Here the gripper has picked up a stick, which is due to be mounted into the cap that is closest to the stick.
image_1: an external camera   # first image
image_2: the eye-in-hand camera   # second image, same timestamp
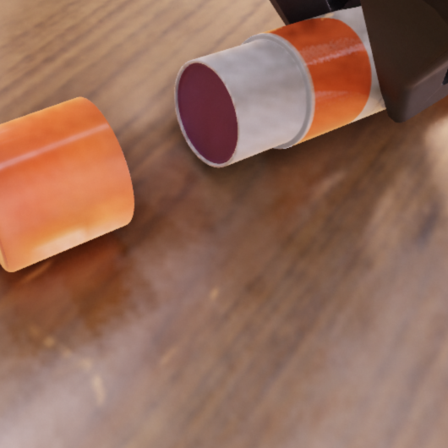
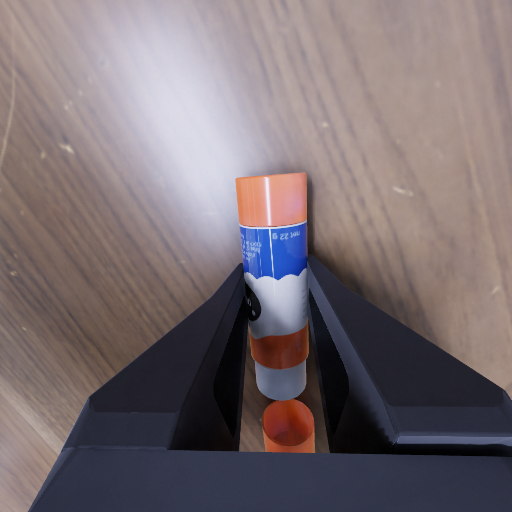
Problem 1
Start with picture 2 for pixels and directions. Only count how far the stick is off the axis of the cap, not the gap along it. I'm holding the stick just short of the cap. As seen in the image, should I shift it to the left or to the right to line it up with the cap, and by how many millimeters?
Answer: To the right, 1.7 mm

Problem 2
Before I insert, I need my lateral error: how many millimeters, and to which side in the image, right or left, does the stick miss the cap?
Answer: 1.7 mm, left

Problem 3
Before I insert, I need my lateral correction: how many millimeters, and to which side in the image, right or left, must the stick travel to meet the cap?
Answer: 1.7 mm, right
